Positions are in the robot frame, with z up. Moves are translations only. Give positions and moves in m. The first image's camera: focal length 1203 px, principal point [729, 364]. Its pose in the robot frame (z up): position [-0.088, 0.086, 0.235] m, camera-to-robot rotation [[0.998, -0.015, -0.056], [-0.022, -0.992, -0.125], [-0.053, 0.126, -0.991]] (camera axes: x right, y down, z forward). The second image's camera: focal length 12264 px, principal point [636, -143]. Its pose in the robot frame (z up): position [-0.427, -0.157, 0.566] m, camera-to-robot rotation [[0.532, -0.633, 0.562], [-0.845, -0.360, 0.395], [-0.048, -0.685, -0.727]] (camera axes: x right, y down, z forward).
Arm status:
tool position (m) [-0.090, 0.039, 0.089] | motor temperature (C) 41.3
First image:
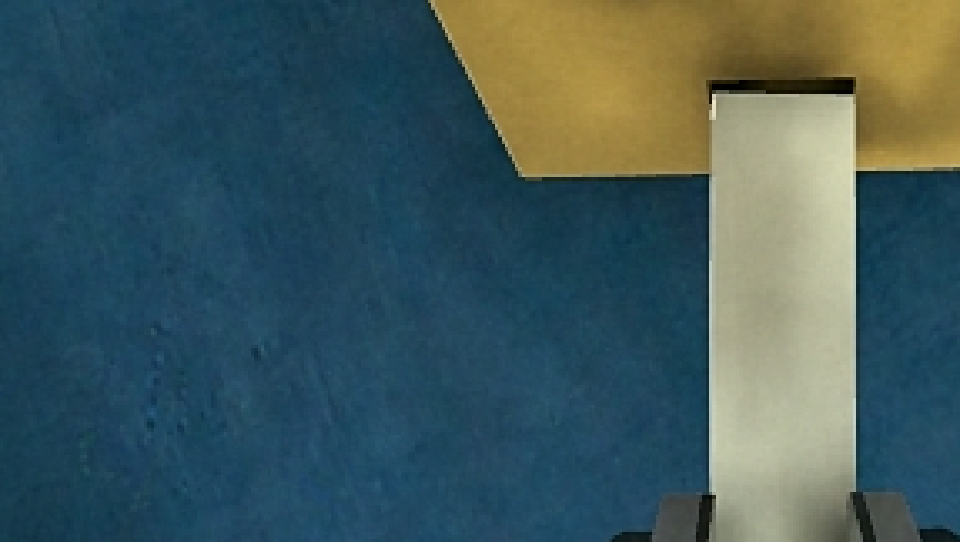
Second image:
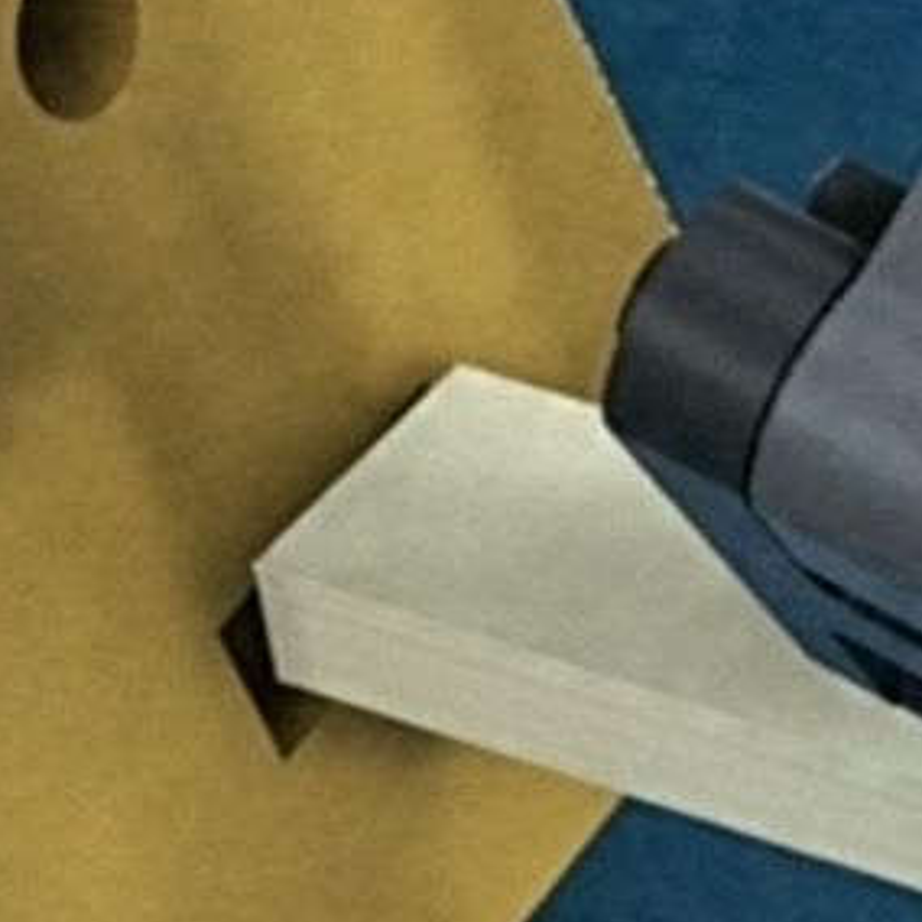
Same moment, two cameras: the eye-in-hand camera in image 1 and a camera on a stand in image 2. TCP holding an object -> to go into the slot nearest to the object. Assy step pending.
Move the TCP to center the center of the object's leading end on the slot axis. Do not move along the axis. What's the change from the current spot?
[0.000, -0.002, -0.004]
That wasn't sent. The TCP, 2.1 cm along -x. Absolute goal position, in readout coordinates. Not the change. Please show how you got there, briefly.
Now at [-0.090, 0.039, 0.089]
Move by [-0.021, 0.000, 0.000]
x: -0.090 - 0.021 = -0.111
y: 0.039 + 0.000 = 0.039
z: 0.089 + 0.000 = 0.089
So: [-0.111, 0.039, 0.089]
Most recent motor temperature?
41.3 C
